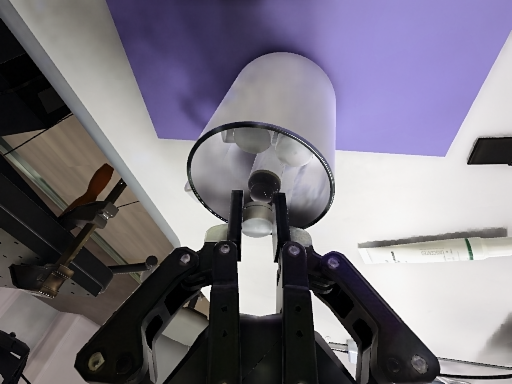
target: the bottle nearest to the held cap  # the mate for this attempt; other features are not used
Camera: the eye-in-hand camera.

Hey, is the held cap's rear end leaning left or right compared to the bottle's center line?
Right
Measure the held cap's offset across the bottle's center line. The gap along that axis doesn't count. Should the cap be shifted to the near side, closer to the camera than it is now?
No
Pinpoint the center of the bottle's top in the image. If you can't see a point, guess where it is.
[261, 195]
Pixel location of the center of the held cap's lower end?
[256, 211]
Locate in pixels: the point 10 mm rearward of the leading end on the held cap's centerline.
[256, 224]
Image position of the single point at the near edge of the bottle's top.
[263, 187]
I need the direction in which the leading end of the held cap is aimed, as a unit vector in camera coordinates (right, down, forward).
[0.00, -0.73, 0.69]
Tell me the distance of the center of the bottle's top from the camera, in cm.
18.7 cm
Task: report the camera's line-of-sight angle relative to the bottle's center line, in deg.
47 degrees
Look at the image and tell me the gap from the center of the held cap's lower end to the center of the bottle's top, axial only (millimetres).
16.1 mm
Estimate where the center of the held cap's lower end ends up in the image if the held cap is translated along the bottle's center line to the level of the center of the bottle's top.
[261, 194]
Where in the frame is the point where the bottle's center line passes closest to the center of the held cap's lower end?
[256, 213]
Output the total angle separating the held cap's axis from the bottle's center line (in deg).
12 degrees
